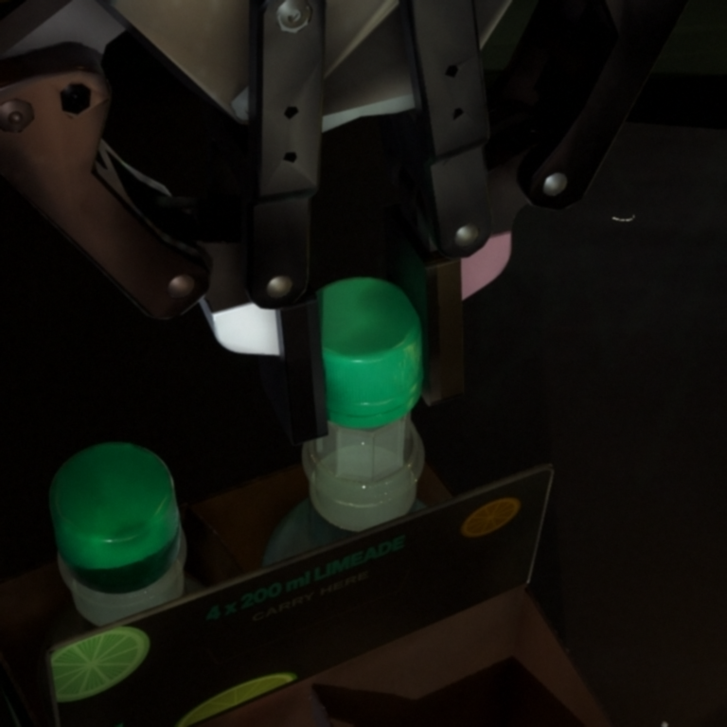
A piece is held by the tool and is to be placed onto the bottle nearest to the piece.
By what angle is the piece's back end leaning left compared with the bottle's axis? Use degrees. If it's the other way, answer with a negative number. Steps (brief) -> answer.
Bottom at (363, 384)
10 mm back along its center line: (361, 350)
If it were straight, that would be at (363, 354)
The difference has a component of 2.5 px left
At about 4.94 px/mm, that's 2.5 / 4.94 = 0.5 mm
Its back end leans asin(0.5 / 10) = 3° that way, so its bottom points right
Answer: 3

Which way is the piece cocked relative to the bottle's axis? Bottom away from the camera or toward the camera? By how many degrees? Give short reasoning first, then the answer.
Bottom at (363, 384)
10 mm back along its center line: (361, 350)
If it were straight, that would be at (363, 354)
The difference has a component of 3.7 px away from the camera
At about 3.82 px/mm, that's 3.7 / 3.82 = 1.0 mm
Its back end leans asin(1.0 / 10) = 6° that way, so its bottom points toward the camera
Answer: toward, 6°

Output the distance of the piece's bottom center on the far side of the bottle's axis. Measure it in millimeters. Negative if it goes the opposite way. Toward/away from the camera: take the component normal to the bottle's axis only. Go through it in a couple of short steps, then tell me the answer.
Bottom at (363, 384), bottle at (364, 399)
Gap along the axis ≈ 4.0 mm
Pushed straight on, it lands at (363, 396)
Its miss has a component of 2.7 px away from the camera
Scale that way ≈ 3.79 px/mm
Offset = 2.7 / 3.79 = 0.7 mm
Answer: 0.7
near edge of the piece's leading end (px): (362, 428)
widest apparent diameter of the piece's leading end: 118 px
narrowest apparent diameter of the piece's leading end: 85 px
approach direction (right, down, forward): [-0.01, 0.63, 0.78]
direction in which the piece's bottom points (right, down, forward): [0.04, 0.70, 0.71]
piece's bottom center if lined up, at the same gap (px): (364, 387)
